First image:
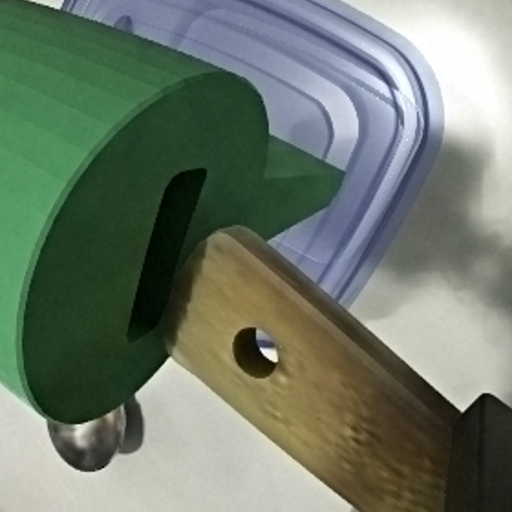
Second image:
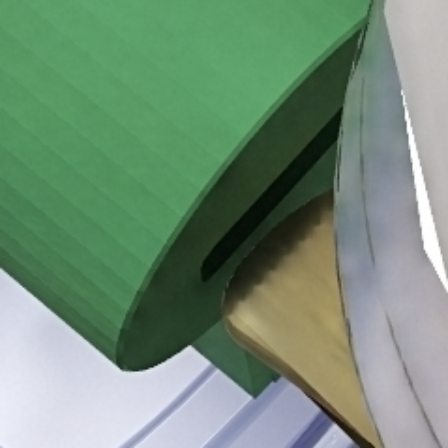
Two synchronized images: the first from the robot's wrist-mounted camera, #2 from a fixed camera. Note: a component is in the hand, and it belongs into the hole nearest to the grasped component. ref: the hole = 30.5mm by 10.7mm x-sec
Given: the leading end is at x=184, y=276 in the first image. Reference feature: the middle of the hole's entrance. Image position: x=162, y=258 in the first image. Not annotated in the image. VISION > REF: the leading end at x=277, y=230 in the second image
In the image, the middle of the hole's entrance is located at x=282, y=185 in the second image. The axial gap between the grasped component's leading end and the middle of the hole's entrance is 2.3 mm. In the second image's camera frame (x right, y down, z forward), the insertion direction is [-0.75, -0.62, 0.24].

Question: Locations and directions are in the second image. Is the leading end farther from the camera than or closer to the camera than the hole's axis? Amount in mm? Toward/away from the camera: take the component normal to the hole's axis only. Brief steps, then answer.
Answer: The second image: leading end at x=277, y=230, hole at x=282, y=185
The first image: leading end at x=184, y=276, hole at x=162, y=258
Let g be the gap along the axis, d the offset away from the second image's camera, and s the offset downward in the second image
s ≈ 4.7 mm
In the second image it looks 3.0 mm out along the axis: 0.98 g + 0.21 d = 3.0
In the first image it looks 0.7 mm across the axis (down is positive): -0.7 d + 0.71 s = 0.7
Solving: g = 2.3 mm, d = 3.8 mm
=> 3.8 mm farther
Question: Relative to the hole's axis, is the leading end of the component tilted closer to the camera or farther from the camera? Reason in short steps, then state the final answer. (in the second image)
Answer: If it were straight, the component would be seen about 78° from end-on
It's seen about 70° from end-on
Its back end leans 78 - 70 = 8° closer to the camera, so its leading end points farther from the camera
=> Farther
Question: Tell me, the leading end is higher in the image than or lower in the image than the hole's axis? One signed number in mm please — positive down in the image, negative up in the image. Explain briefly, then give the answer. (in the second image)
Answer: Leading end at x=277, y=230, hole at x=282, y=185
Gap along the axis ≈ 2.3 mm
Pushed straight in, it lands at x=263, y=219
Its miss has a component of 38.2 px down in the image
Scale that way ≈ 8.06 px/mm
Offset = 38.2 / 8.06 = 4.7 mm
=> +4.7
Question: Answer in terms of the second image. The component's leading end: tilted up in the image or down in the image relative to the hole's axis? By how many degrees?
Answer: 5° up
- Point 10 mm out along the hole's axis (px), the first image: x=211, y=287
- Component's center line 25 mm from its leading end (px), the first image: x=292, y=370
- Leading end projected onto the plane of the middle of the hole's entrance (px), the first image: x=173, y=270
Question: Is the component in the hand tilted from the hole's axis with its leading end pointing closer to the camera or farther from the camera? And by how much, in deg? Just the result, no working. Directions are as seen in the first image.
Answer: 2° farther
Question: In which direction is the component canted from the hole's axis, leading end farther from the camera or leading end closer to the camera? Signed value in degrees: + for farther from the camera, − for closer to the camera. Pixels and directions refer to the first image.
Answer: +2
